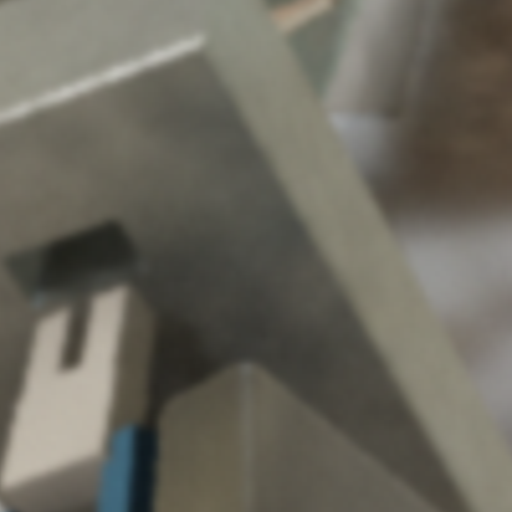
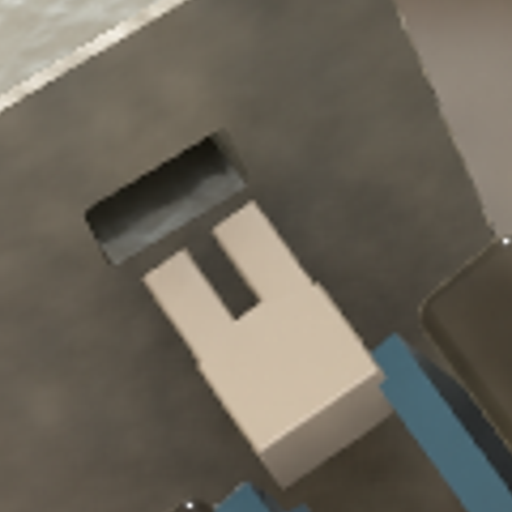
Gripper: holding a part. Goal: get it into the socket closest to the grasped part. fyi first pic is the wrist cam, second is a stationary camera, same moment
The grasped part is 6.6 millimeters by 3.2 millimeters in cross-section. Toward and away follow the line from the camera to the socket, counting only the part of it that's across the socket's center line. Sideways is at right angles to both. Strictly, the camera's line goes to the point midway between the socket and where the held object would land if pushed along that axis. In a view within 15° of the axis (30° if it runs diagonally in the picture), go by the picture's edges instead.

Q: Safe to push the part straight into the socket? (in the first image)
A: No. Turn the part 6° clockwise, as seen from its rear end. Move the part 1.7 mm to the left and 1.9 mm nearer to the camera. Then slide it straight in.
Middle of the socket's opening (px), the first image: [75, 265]
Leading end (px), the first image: [97, 319]
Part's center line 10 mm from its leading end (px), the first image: [73, 446]
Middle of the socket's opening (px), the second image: [167, 197]
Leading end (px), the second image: [209, 256]
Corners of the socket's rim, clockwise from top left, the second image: [81, 211], [225, 125], [252, 183], [109, 268]
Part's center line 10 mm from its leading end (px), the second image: [302, 388]
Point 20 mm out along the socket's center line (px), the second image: [361, 467]
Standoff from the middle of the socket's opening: 2.1 mm
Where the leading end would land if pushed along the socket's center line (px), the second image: [189, 229]
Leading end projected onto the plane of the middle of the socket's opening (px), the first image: [101, 295]
